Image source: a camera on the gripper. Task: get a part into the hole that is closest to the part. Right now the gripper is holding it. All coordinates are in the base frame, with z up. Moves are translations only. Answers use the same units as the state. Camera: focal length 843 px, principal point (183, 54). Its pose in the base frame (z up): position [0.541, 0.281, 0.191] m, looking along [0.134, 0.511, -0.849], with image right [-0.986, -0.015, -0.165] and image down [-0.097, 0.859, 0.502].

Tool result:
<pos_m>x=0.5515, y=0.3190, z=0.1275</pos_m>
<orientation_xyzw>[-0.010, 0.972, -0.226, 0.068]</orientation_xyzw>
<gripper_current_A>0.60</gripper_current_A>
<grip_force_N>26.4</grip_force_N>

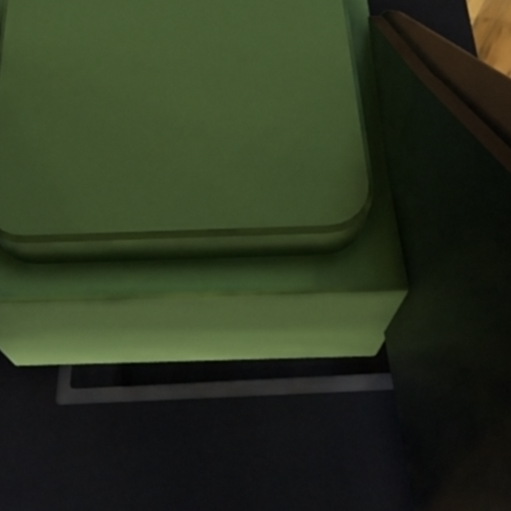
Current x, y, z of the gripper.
x=0.5515, y=0.3190, z=0.1275
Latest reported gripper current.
0.60 A
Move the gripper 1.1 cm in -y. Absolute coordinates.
x=0.5515, y=0.3080, z=0.1275
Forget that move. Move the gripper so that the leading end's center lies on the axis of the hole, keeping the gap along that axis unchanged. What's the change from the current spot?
x=0.0014, y=-0.0012, z=-0.0032
